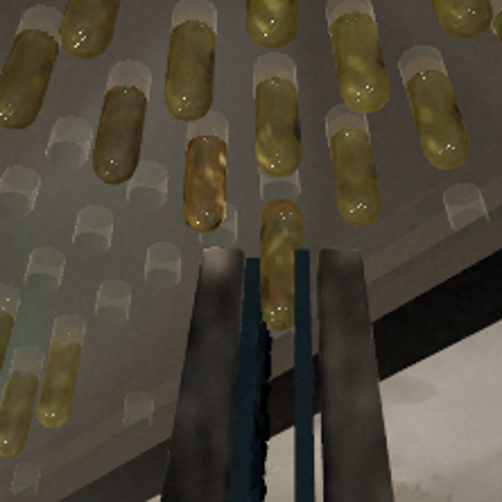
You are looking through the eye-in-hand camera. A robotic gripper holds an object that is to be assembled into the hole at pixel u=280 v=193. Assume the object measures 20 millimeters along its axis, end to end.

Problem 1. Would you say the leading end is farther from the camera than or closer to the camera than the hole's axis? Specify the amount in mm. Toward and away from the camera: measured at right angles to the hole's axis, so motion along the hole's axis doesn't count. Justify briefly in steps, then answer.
Leading end at [282, 202], hole at [280, 193]
Gap along the axis ≈ 6.2 mm
Pushed straight in, it lands at [280, 170]
Its miss has a component of 22.8 px closer to the camera
Scale that way ≈ 4.21 px/mm
Offset = 22.8 / 4.21 = 5.4 mm
Answer: Closer, 5.4 mm
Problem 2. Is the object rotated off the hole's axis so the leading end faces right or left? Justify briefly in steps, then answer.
Leading end at [282, 202]
10 mm back along its center line: [281, 262]
If it were straight, that would be at [286, 261]
The difference has a component of 4.2 px left
At about 7.2 px/mm, that's 4.2 / 7.2 = 0.6 mm
Its rear end leans asin(0.6 / 10) = 3° that way, so its leading end points right
Answer: Right
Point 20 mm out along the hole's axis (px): [286, 308]
